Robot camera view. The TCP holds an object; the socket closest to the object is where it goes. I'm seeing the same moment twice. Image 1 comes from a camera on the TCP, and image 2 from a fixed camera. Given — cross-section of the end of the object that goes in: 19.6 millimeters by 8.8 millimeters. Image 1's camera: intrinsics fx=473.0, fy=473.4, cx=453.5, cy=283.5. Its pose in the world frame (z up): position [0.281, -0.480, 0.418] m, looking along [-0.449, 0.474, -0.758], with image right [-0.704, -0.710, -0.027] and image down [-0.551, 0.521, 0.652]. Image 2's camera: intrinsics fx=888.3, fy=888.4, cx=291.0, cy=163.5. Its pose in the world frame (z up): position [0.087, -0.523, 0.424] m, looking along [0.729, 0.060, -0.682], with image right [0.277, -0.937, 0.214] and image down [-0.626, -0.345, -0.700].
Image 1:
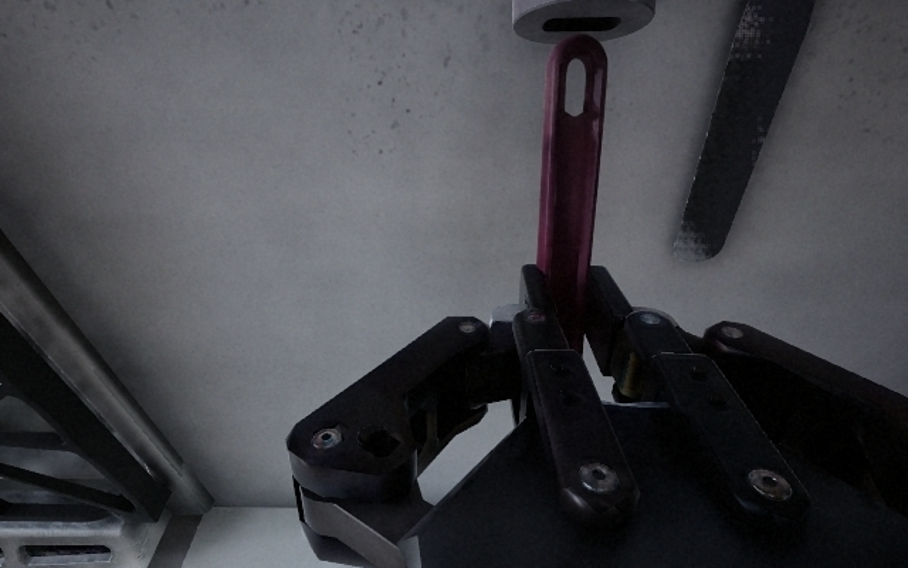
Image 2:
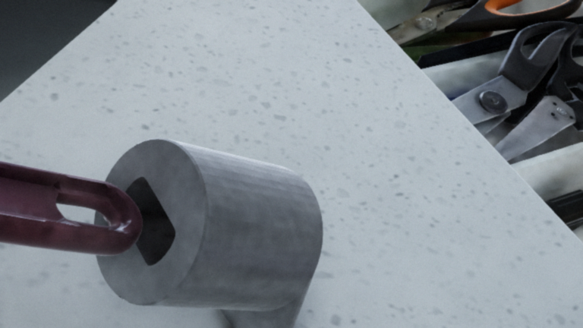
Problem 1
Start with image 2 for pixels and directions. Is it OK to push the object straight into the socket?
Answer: Not yet. Roll the object 9.8 degrees counterclockwise, as seen from its back end. Then push it straight in.
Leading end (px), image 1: [578, 34]
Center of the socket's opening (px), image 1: [580, 24]
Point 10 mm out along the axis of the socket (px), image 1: [579, 59]
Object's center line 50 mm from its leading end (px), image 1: [568, 195]
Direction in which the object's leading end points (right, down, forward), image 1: [0.02, -0.98, -0.19]
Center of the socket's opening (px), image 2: [146, 220]
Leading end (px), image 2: [135, 223]
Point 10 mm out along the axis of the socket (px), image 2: [115, 215]
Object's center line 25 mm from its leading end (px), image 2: [51, 210]
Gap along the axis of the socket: 2 mm
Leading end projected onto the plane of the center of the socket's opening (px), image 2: [142, 224]
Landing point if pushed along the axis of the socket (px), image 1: [579, 26]
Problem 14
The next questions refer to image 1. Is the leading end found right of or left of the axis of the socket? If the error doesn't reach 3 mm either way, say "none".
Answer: none
